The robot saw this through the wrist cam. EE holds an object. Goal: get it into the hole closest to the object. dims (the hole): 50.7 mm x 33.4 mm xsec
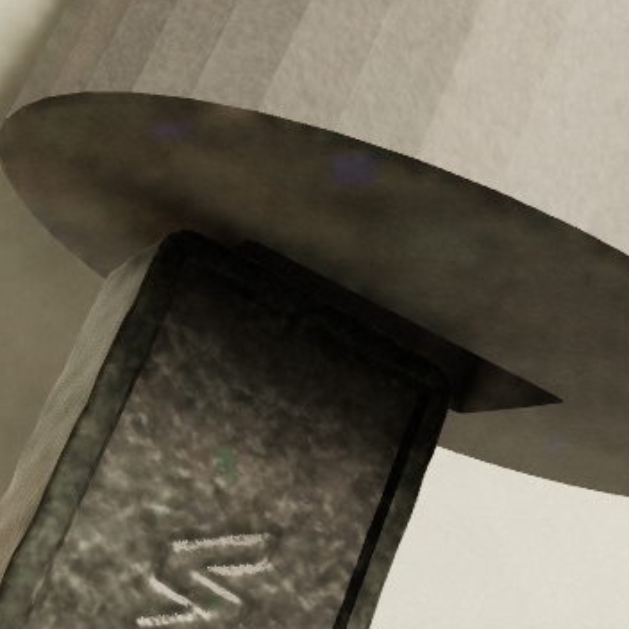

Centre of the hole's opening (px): (366, 336)
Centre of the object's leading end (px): (279, 311)
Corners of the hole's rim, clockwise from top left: (196, 281), (247, 236), (569, 402), (459, 414)
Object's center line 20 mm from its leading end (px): (229, 430)
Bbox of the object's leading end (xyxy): [122, 218, 457, 383]
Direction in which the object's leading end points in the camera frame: [0.39, -0.88, 0.27]
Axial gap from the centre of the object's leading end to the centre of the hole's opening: 1.8 mm
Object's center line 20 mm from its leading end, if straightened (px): (226, 430)
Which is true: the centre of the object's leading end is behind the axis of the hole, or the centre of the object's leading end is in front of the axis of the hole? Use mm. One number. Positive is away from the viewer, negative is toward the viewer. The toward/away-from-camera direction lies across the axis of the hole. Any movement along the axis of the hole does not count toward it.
0.0
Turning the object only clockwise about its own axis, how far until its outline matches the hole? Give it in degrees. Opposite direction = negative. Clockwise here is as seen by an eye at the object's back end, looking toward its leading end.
-7
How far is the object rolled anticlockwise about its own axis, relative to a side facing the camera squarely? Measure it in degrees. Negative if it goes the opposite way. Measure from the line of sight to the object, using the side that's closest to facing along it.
-19
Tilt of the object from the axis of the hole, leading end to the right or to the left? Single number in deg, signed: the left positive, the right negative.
1
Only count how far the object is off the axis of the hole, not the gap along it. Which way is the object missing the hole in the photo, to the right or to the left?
It's missing it to the left.
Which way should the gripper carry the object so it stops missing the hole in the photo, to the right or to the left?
It should carry it to the right.
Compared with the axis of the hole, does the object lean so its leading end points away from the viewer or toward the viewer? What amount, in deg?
2° away
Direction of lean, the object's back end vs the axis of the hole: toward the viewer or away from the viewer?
Toward
